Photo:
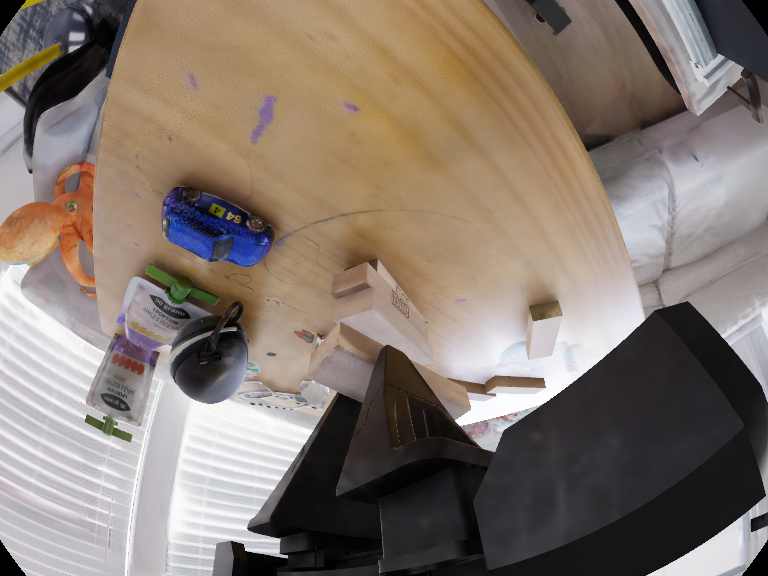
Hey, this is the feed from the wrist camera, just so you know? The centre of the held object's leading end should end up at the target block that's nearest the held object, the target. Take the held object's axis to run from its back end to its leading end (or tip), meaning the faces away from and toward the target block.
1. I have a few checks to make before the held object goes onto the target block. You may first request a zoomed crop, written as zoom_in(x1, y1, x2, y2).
zoom_in(190, 110, 530, 450)
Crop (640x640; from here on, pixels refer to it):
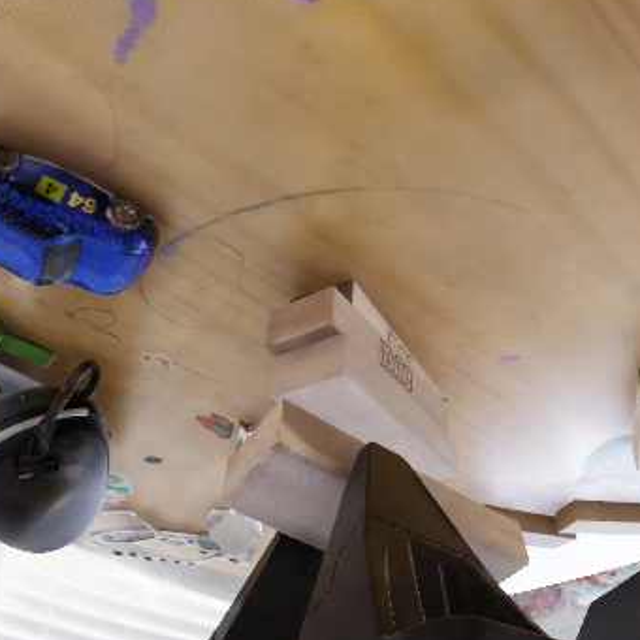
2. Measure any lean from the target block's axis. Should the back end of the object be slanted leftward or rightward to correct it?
It should be slanted leftward.
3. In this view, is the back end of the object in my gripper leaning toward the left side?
No
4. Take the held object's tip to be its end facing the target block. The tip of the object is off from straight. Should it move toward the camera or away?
toward
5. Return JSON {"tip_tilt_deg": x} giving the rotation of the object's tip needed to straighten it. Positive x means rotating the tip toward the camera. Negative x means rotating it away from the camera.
{"tip_tilt_deg": 20}
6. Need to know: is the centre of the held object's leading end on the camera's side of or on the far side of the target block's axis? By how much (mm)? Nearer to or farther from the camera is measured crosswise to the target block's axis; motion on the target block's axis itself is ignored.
30.4 mm to the camera's side
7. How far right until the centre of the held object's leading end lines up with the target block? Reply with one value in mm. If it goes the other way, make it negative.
-3.0
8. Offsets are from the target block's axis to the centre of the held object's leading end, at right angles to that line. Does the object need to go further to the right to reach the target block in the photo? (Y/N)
N
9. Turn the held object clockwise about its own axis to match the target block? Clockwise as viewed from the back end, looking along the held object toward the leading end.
yes
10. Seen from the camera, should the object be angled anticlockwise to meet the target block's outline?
No
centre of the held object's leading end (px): (384, 496)
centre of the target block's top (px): (374, 442)
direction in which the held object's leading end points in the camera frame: [-0.04, -0.54, 0.84]
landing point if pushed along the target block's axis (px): (386, 392)
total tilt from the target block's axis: 20 deg
